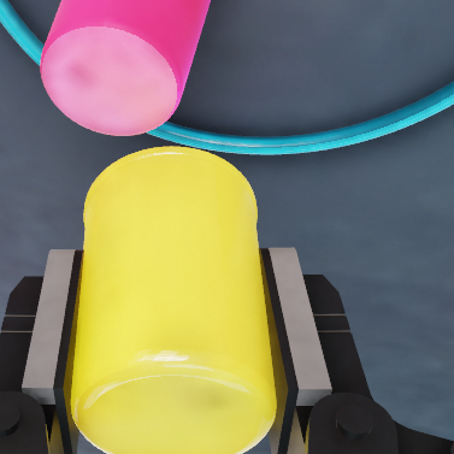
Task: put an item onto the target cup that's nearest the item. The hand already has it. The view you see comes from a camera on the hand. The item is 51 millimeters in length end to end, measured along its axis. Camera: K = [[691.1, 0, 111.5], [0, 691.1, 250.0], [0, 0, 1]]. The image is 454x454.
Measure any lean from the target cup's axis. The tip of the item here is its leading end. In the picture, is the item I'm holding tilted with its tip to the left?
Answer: Yes
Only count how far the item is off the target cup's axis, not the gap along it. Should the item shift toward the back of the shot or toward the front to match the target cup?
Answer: Toward the front
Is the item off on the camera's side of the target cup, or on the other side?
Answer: the other side
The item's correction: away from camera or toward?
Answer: Toward the camera.
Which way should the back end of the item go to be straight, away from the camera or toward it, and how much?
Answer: Away from the camera, 11 degrees.
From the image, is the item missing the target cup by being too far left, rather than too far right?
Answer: No
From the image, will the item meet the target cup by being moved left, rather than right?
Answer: Yes
